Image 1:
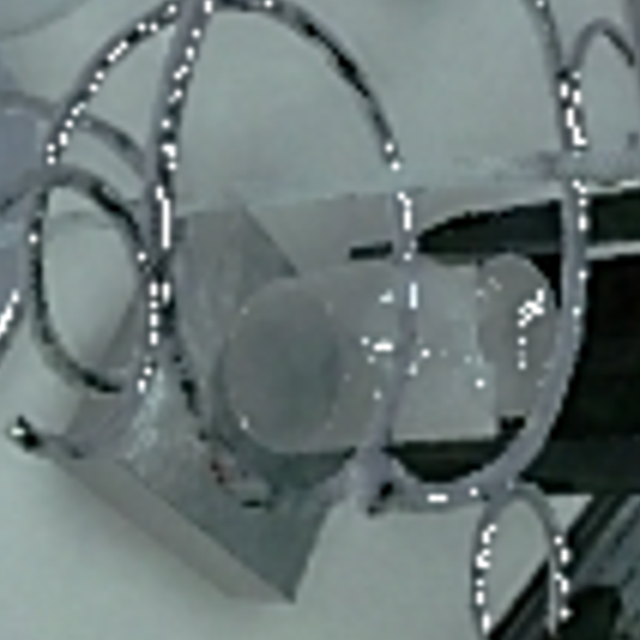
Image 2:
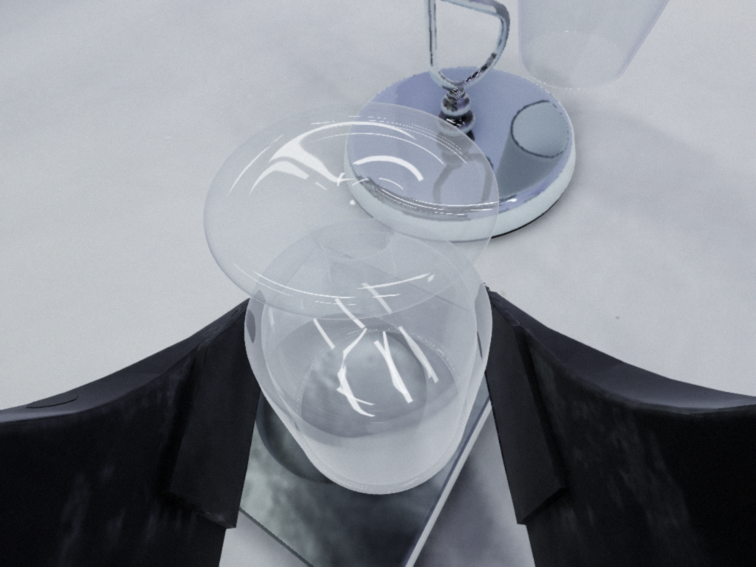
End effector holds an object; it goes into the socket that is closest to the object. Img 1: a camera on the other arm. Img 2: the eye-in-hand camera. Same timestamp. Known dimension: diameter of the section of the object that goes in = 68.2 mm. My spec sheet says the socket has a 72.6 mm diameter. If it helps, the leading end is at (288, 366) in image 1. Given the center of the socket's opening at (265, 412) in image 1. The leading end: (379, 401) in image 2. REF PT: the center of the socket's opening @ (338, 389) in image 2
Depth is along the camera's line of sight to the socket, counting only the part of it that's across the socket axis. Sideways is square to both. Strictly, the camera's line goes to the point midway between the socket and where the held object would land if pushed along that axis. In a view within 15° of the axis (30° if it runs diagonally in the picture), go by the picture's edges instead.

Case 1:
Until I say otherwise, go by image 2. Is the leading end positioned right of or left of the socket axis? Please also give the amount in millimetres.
12.5 mm right

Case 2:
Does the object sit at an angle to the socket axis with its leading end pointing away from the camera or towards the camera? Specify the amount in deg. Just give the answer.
1° towards

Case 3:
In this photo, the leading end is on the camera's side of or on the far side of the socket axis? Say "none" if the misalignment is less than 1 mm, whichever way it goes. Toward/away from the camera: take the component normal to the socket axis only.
Camera's side
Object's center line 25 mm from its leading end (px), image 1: (333, 359)
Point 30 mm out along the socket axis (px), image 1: (321, 411)
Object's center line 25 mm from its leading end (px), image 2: (376, 375)
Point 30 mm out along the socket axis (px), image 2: (322, 361)
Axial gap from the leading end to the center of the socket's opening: 4.4 mm
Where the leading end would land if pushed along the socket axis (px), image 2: (381, 404)
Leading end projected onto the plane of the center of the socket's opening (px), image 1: (280, 366)

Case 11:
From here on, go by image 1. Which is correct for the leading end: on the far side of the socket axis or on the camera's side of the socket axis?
Far side
